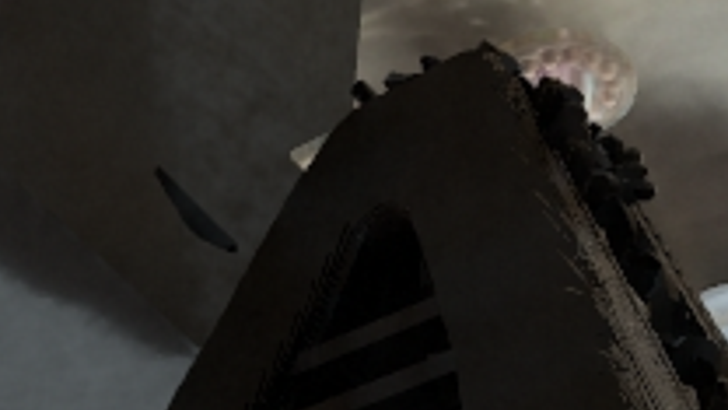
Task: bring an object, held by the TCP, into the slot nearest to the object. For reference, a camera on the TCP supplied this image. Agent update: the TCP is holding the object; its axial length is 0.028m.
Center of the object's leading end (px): (322, 182)
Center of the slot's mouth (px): (195, 218)
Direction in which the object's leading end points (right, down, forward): [-0.84, 0.40, 0.38]
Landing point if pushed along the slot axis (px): (183, 227)
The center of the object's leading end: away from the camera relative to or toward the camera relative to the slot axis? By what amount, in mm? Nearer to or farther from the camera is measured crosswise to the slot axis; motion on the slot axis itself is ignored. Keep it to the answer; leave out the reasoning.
Toward, 2.3 mm
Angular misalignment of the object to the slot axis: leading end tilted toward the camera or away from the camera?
Away
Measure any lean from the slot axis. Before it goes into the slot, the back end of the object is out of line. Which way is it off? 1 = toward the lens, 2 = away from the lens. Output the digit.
1
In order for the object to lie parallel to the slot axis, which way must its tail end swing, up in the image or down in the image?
Down
